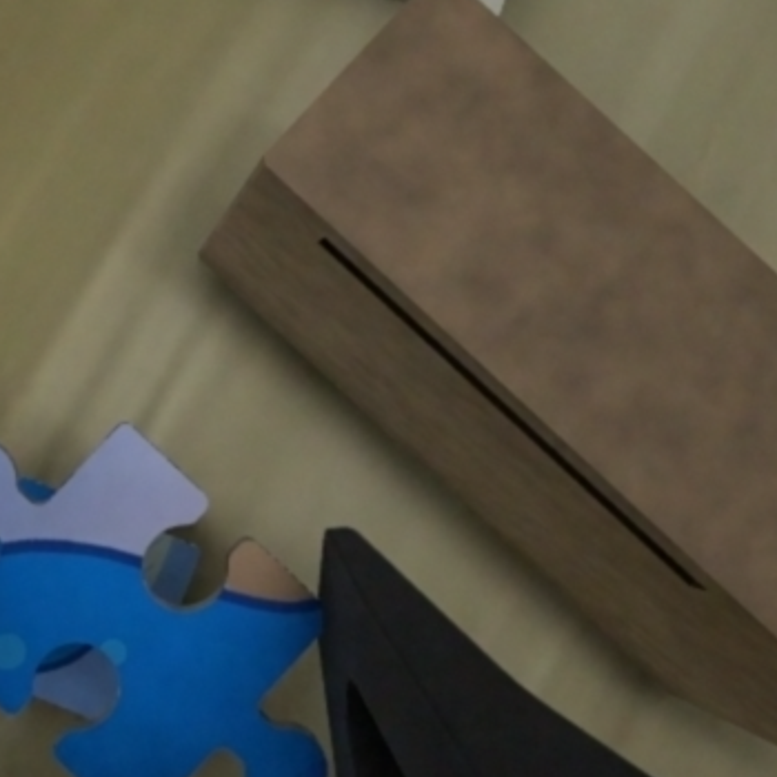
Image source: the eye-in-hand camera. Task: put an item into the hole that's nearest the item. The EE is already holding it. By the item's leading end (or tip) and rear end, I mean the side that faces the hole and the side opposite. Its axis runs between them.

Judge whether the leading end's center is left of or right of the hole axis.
Left
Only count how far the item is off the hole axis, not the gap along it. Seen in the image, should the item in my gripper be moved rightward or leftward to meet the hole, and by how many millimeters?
Rightward, 14.5 mm
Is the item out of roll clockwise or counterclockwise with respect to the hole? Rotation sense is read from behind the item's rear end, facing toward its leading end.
Clockwise
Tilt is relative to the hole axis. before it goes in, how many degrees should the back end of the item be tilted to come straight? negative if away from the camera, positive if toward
+5°
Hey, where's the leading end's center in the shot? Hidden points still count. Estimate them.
(229, 516)
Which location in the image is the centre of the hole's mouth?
(509, 413)
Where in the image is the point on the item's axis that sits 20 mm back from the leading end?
(99, 658)
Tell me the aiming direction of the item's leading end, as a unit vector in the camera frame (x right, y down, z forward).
[0.68, -0.73, 0.03]
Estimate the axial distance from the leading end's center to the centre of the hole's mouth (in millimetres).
27.8
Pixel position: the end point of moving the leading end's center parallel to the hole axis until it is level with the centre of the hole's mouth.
(402, 322)
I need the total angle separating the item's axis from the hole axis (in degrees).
5
